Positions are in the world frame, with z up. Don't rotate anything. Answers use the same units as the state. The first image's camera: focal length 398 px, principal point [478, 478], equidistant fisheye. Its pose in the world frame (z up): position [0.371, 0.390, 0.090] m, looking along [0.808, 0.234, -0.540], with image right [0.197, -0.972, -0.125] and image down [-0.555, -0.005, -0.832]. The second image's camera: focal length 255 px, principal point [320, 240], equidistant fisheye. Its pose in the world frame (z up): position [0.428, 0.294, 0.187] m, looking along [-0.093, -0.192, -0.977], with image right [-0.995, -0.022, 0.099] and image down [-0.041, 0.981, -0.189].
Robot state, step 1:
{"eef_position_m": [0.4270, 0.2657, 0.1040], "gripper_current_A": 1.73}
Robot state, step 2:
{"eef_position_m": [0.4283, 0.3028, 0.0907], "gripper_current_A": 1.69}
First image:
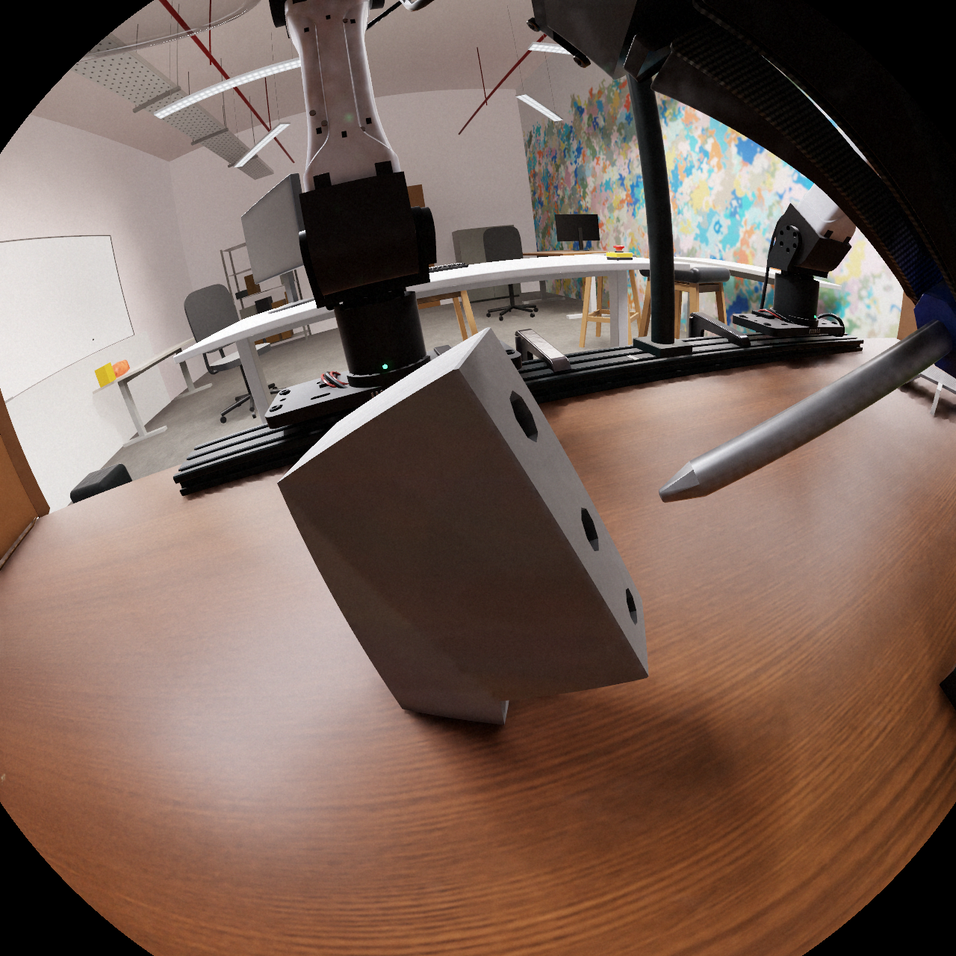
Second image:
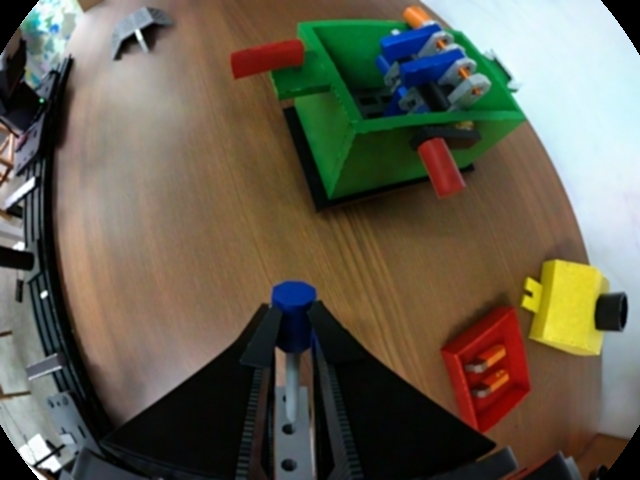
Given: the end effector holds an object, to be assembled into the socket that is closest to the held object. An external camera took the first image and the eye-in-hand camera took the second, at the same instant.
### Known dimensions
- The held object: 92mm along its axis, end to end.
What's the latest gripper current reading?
1.69 A

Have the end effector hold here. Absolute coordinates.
[0.4283, 0.3028, 0.0907]

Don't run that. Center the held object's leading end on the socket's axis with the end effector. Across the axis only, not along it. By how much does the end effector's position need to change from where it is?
[0.0024, -0.0015, -0.0032]

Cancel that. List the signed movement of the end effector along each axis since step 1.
[0.0013, 0.0371, -0.0133]
